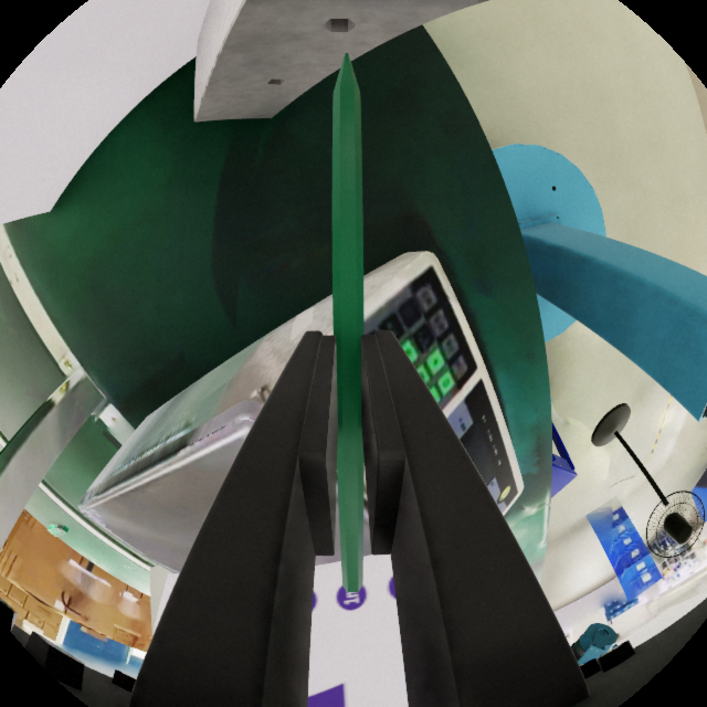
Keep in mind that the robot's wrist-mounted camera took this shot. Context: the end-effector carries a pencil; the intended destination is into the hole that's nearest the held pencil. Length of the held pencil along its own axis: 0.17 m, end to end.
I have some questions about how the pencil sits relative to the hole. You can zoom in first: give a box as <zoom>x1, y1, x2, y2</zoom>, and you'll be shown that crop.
<zoom>270, 0, 410, 140</zoom>
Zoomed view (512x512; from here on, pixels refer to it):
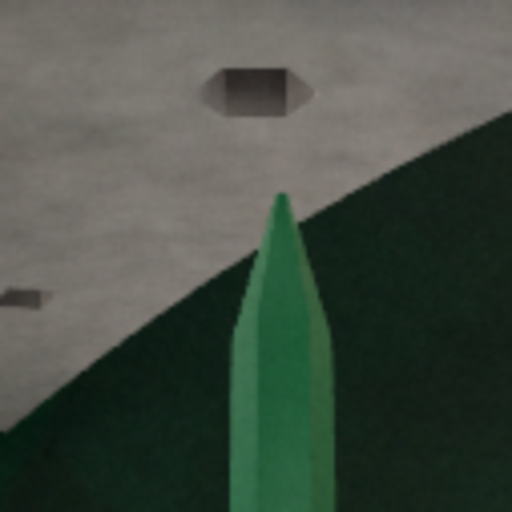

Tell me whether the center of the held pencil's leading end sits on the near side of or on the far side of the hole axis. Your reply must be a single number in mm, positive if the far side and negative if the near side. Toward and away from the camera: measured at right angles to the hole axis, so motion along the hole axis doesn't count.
3

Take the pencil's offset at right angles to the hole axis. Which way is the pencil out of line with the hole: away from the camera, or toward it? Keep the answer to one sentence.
It is out of line away from the camera.
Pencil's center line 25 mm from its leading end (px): (282, 418)

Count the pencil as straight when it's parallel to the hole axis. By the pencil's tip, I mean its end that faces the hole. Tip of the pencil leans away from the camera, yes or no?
Yes
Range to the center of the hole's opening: 10.5 cm
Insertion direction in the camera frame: [-0.01, -0.87, -0.48]
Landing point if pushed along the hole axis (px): (280, 107)
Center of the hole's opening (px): (255, 93)

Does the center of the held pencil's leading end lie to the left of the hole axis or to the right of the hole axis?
Right

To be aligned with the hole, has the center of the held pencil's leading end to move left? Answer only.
Yes
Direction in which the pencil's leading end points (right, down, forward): [-0.01, -0.99, -0.17]
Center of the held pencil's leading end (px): (281, 195)
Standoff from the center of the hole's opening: 10 mm
